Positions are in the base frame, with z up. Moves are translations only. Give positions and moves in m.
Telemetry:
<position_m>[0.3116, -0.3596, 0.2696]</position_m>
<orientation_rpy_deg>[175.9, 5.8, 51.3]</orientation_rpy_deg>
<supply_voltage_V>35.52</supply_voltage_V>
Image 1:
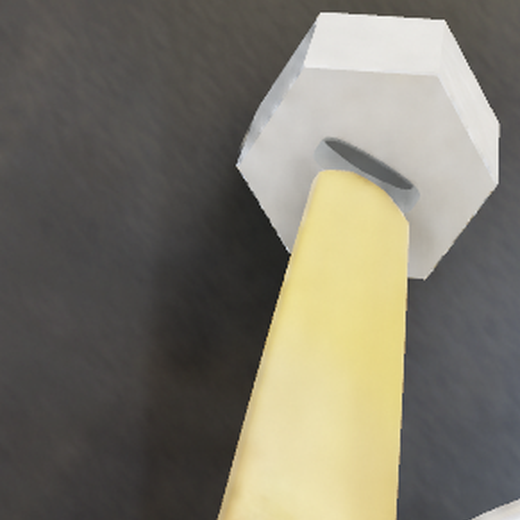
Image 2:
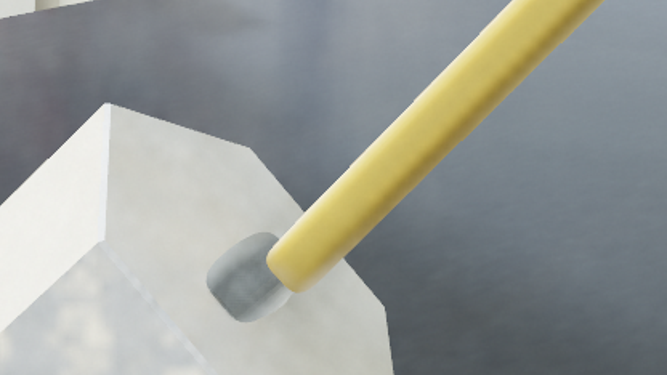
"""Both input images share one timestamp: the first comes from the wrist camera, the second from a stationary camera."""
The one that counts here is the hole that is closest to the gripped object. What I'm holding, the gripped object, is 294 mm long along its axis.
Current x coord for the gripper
0.3116 m
